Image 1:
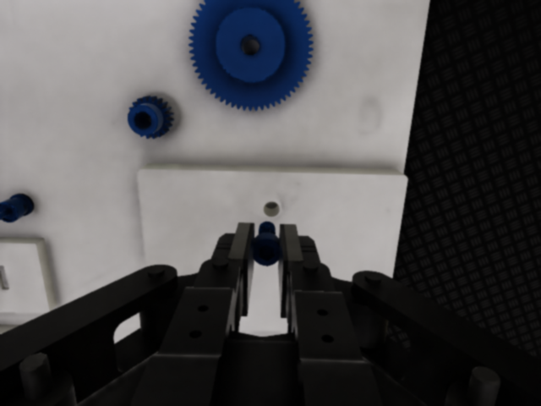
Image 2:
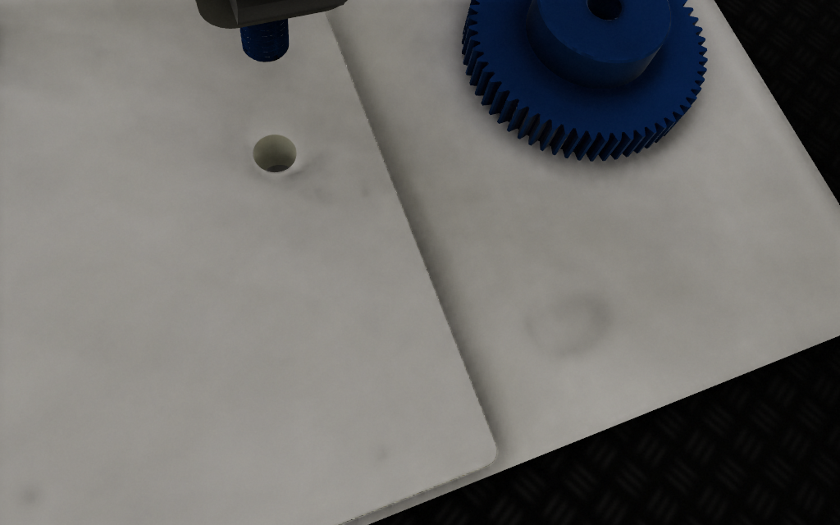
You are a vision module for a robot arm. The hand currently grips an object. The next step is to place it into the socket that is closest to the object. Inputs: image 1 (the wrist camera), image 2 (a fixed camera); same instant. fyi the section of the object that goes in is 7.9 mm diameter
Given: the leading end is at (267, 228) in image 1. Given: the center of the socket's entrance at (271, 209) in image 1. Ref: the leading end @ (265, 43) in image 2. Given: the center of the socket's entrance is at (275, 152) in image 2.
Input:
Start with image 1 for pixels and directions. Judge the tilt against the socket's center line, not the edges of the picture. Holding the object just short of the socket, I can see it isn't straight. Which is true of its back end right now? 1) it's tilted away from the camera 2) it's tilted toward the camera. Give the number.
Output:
2

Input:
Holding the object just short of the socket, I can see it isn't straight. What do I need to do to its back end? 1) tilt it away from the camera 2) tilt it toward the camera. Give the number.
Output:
1

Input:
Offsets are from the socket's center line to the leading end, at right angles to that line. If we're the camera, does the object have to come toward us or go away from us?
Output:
away from us

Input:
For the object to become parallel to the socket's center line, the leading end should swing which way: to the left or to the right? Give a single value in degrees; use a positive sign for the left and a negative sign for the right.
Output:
0
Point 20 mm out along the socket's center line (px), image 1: (272, 222)
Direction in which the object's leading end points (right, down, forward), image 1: [0.00, -0.29, 0.96]
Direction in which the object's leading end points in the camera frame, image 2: [-0.15, 0.37, 0.92]
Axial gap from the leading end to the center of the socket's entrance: 32.0 mm
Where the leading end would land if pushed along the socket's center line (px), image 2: (279, 140)
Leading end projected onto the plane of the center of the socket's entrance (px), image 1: (266, 206)

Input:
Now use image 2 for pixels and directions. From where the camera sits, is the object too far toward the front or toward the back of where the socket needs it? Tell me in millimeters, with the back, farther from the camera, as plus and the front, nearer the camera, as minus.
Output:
+2.9 mm

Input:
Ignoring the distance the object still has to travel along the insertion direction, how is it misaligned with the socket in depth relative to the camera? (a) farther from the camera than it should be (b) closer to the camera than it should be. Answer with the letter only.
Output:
a
